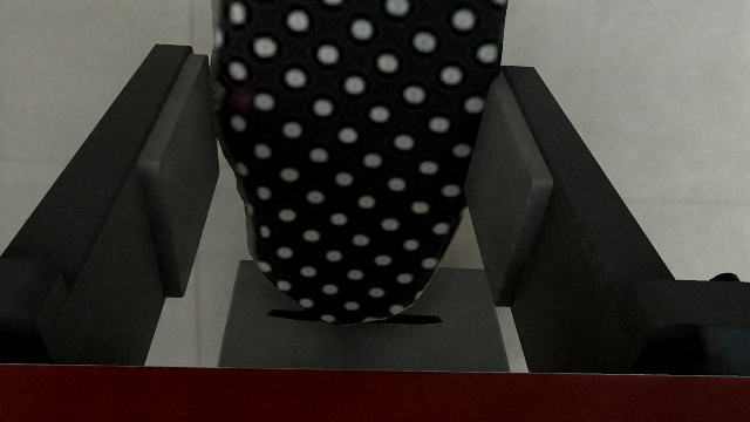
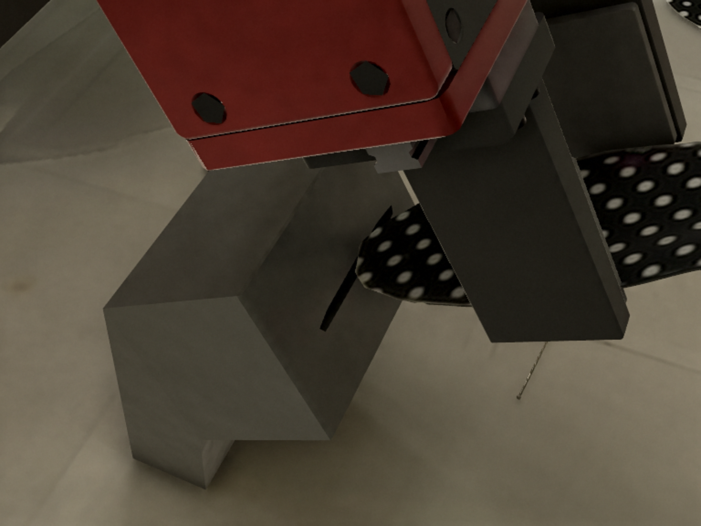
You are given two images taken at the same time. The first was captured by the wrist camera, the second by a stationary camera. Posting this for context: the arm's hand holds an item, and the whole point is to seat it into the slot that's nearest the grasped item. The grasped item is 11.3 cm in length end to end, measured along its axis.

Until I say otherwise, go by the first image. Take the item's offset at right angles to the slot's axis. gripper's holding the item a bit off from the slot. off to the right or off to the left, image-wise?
to the left

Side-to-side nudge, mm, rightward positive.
2.6 mm

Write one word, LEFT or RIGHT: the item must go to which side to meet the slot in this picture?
RIGHT

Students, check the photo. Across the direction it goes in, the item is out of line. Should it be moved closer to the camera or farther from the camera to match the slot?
Farther

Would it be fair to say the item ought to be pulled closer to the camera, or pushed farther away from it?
pushed

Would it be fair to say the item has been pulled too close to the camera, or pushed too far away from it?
pulled
